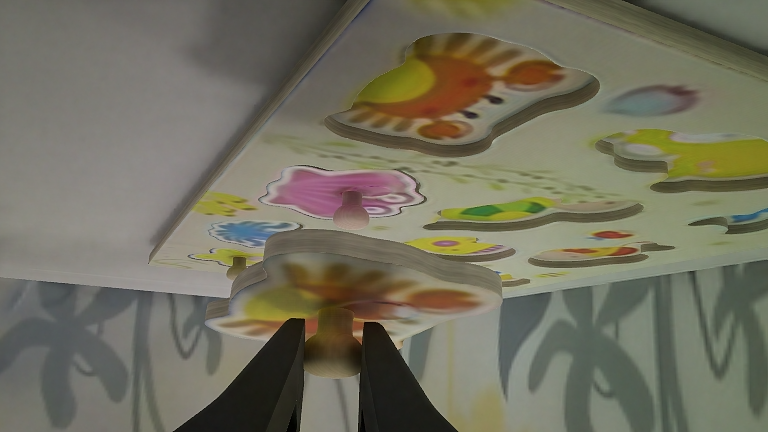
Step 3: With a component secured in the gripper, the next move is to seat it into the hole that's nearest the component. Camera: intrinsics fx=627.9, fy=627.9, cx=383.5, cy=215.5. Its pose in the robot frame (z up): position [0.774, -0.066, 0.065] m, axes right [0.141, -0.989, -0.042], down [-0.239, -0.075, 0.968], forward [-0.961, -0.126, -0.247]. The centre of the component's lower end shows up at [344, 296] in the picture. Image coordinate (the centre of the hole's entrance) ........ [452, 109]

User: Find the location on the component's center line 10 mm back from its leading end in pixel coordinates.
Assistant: [340, 348]

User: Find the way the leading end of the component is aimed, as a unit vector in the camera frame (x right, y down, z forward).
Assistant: [0.04, -0.90, 0.43]

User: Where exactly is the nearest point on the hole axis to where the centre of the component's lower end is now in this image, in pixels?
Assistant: [449, 306]

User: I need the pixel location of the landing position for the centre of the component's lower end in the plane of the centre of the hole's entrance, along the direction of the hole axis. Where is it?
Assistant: [356, 86]

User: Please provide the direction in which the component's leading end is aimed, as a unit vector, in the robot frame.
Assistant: [-0.19, -0.03, -0.98]

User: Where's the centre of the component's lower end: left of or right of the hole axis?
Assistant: left

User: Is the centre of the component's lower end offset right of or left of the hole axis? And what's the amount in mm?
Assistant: 21 mm left

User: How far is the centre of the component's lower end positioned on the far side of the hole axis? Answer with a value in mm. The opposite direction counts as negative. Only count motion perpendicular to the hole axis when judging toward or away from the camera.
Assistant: -10

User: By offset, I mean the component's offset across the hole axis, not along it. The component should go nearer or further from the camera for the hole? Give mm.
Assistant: Further, 10 mm.

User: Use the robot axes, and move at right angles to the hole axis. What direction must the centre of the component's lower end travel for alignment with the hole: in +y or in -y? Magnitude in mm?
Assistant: 22 mm -y

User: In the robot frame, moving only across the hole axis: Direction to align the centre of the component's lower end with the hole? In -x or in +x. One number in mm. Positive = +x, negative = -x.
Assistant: -7

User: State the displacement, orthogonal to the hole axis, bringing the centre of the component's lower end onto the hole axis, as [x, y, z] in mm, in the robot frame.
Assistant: [-6.5, -22.4, 0.0]

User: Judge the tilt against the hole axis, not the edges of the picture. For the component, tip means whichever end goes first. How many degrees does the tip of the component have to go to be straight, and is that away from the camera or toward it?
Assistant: 11.1°, toward the camera

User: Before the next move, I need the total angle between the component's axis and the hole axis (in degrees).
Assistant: 11.1
